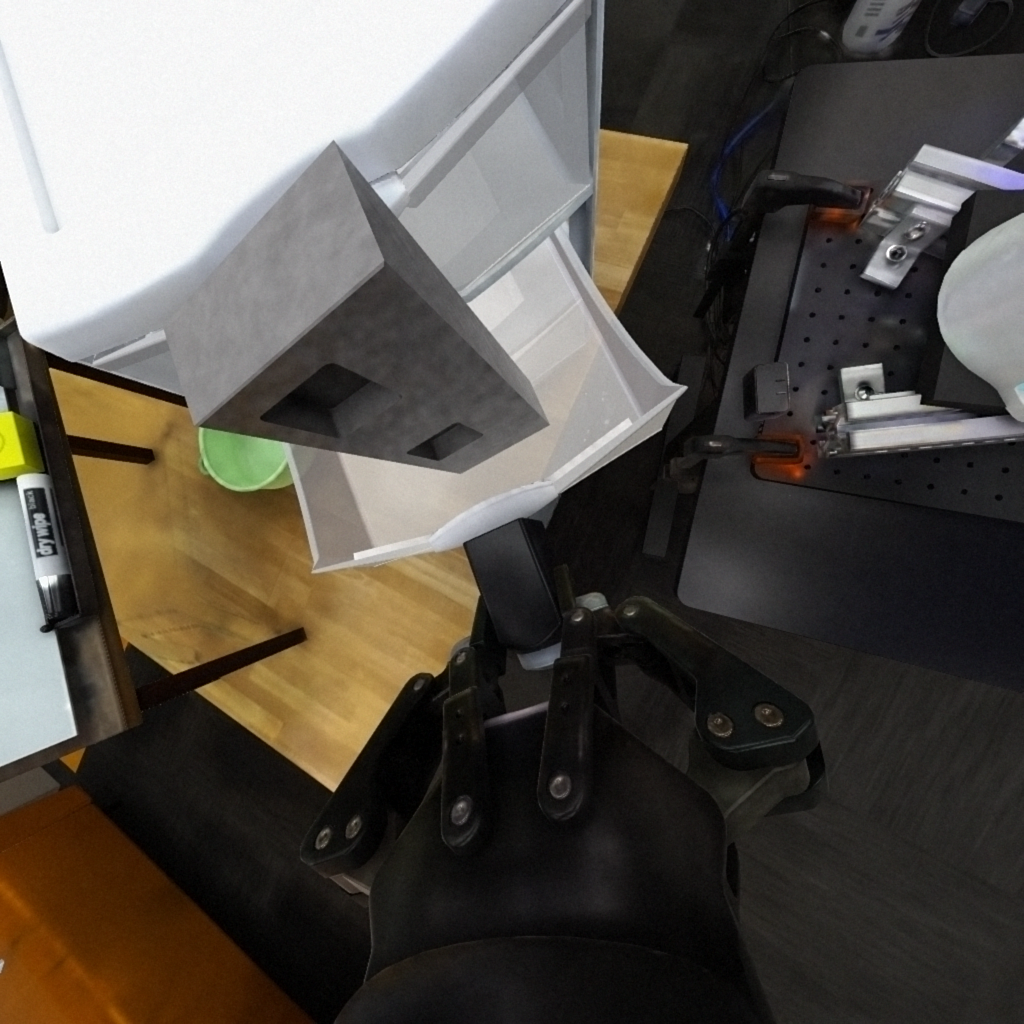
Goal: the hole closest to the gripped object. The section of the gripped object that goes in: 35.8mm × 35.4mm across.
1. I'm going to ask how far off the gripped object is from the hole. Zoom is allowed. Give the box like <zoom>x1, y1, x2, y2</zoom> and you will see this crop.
<zoom>250, 310, 710, 770</zoom>
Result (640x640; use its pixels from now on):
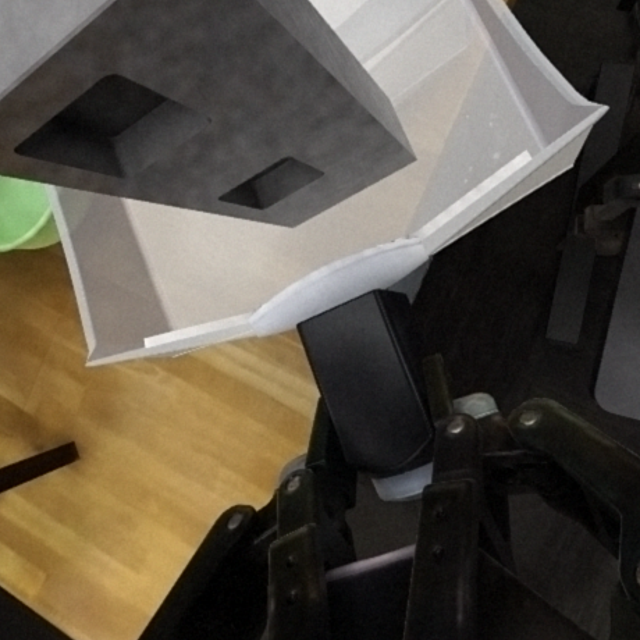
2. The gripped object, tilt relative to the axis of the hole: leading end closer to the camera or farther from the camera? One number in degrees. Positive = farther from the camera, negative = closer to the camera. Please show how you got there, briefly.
If it were straight, the gripped object would be seen about 86° from end-on
It's seen about 80° from end-on
Its rear end leans 86 - 80 = 6° closer to the camera, so its leading end points farther from the camera
Answer: 6
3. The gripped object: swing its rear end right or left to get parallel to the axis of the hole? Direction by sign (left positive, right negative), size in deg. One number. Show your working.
Leading end at (353, 307)
50 mm back along its center line: (399, 436)
If it were straight, that would be at (405, 431)
The difference has a component of 7.9 px left
At about 2.72 px/mm, that's 7.9 / 2.72 = 2.9 mm
Its rear end leans asin(2.9 / 50) = 3° that way, so its leading end points right
Answer: -3
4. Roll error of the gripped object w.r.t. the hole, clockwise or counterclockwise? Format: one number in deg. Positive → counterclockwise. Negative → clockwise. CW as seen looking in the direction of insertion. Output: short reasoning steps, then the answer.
Across its leading end, its midline runs from (315, 324) to (394, 290)
Matched to the hole, that would run from (315, 324) to (394, 290)
So it's rolled about 0°
Answer: 0
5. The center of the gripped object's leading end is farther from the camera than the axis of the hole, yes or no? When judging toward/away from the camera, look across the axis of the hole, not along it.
no
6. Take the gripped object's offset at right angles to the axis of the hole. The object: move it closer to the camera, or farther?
Farther
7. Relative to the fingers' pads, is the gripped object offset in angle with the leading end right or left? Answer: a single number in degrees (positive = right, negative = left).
1
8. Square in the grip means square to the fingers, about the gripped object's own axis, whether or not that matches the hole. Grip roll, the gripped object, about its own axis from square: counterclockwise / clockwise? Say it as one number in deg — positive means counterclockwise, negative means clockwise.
8
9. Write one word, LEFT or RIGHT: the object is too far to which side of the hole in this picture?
RIGHT
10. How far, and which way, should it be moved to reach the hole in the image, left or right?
10.6 mm left
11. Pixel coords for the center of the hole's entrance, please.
(274, 185)
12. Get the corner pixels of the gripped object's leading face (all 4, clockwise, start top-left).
(292, 325), (377, 286), (407, 292), (334, 324)
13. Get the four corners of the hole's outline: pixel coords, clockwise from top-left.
(214, 199), (287, 155), (326, 173), (263, 210)
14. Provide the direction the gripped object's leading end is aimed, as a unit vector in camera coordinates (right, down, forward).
[-0.34, -0.92, 0.21]
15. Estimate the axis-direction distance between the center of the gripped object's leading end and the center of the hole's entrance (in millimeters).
62.4 mm
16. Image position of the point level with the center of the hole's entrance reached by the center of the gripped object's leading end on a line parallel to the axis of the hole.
(293, 165)
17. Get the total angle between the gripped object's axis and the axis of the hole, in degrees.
6°
